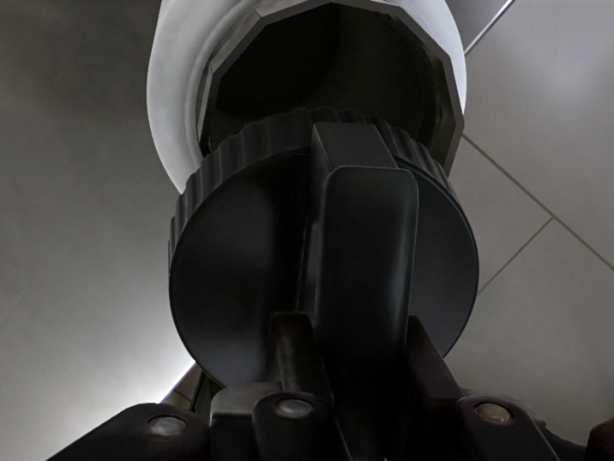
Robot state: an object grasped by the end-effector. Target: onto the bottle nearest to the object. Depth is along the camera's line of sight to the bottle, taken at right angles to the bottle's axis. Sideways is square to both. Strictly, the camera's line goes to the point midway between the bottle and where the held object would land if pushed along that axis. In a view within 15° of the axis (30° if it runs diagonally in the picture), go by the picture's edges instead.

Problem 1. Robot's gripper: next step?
Swing the object's back end 5 degrees right and 6 degrees closer to the camera, pivoting on its leading end. Shift the object 16.6 mm right and 19.5 mm closer to the camera. Then guide it straight on.

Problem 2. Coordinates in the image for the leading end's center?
(312, 248)

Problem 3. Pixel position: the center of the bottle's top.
(331, 134)

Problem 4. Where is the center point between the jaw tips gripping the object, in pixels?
(337, 359)

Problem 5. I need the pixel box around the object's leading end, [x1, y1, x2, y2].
[169, 107, 459, 365]

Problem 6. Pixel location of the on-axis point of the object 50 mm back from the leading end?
(340, 368)

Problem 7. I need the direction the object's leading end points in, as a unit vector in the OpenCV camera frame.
[-0.01, -0.54, 0.84]

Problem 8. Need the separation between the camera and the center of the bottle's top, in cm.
21.4 cm

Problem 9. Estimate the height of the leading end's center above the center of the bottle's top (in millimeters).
8.4 mm

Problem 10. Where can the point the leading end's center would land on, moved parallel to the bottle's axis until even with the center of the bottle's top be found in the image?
(307, 236)

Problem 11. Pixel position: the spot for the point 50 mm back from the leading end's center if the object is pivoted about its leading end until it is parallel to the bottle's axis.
(350, 337)
